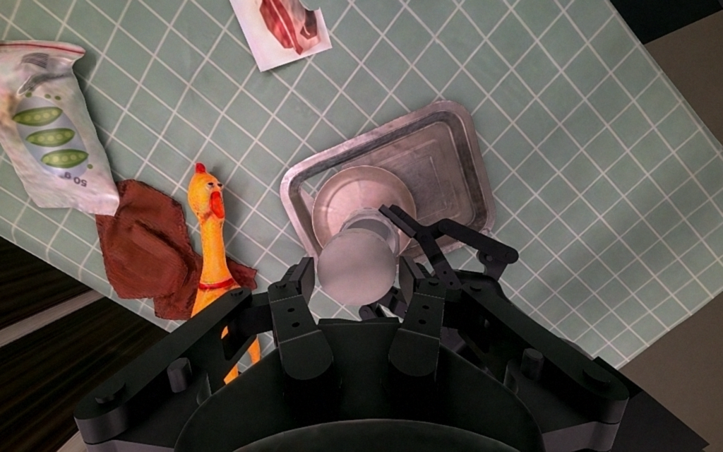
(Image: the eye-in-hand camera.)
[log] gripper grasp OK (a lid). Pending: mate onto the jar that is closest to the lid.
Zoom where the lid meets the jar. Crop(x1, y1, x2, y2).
crop(300, 210, 430, 340)
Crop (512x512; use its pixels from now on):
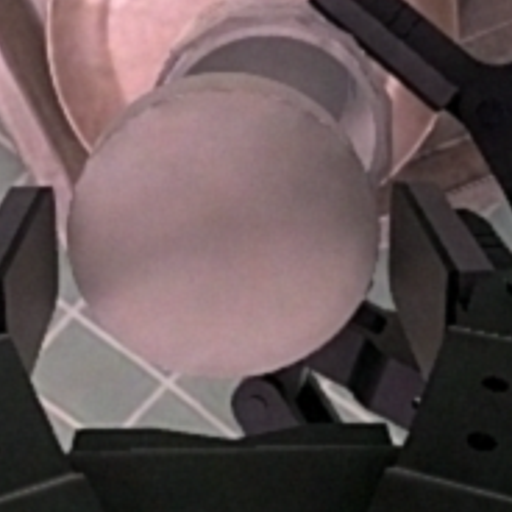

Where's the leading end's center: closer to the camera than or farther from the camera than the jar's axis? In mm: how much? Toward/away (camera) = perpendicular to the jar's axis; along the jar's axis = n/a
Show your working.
Leading end at (233, 219), jar at (268, 140)
Gap along the axis ≈ 15.6 mm
Pushed straight on, it lands at (233, 187)
Its miss has a component of 45.0 px farther from the camera
Scale that way ≈ 4.79 px/mm
Offset = 45.0 / 4.79 = 9.4 mm
Answer: 9.4 mm farther

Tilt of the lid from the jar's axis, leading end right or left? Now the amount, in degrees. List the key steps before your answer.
Leading end at (233, 219)
10 mm back along its center line: (234, 243)
If it were straight, that would be at (233, 243)
The difference has a component of 0.8 px right
At about 5.87 px/mm, that's 0.8 / 5.87 = 0.1 mm
Its tail end leans asin(0.1 / 10) = 1° that way, so its leading end points left
Answer: 1° left
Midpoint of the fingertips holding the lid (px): (224, 240)
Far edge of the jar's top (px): (274, 247)
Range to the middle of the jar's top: 17.3 cm
